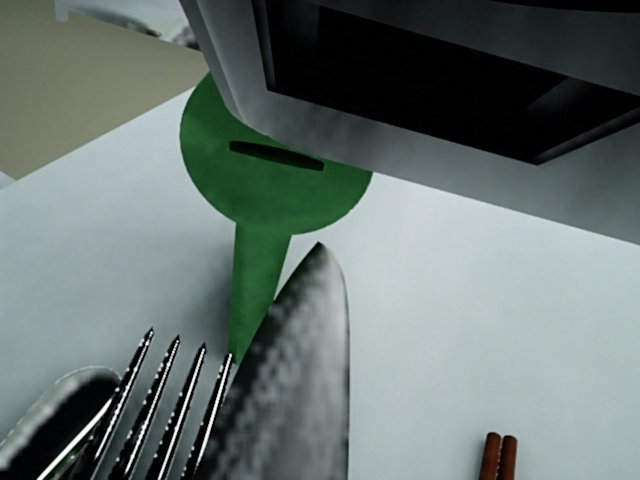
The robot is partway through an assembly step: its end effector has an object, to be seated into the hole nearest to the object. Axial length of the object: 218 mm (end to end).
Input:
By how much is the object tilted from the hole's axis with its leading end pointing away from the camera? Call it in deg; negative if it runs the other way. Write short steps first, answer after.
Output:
If it were straight, the object would be seen about 36° from end-on
It's seen about 36° from end-on
Its tail end leans 36 - 36 = 0°
So: 0

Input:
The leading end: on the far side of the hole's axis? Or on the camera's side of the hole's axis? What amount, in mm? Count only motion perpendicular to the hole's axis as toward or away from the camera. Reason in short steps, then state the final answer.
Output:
Leading end at (323, 244), hole at (276, 155)
Gap along the axis ≈ 10.3 mm
Pushed straight in, it lands at (328, 213)
Its miss has a component of 44.0 px away from the camera
Scale that way ≈ 4.6 px/mm
Offset = 44.0 / 4.6 = 9.6 mm
So: far side, 9.6 mm

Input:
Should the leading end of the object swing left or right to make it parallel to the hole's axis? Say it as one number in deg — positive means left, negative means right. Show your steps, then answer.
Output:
Leading end at (323, 244)
30 mm back along its center line: (297, 375)
If it were straight, that would be at (303, 375)
The difference has a component of 6.0 px left
At about 7.51 px/mm, that's 6.0 / 7.51 = 0.8 mm
Its tail end leans asin(0.8 / 30) = 2° that way, so its leading end points right
So: 2

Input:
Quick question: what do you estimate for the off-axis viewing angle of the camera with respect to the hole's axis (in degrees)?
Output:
28°

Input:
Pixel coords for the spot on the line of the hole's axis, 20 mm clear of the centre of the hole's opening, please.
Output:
(254, 213)

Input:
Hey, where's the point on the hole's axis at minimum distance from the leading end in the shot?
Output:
(266, 182)
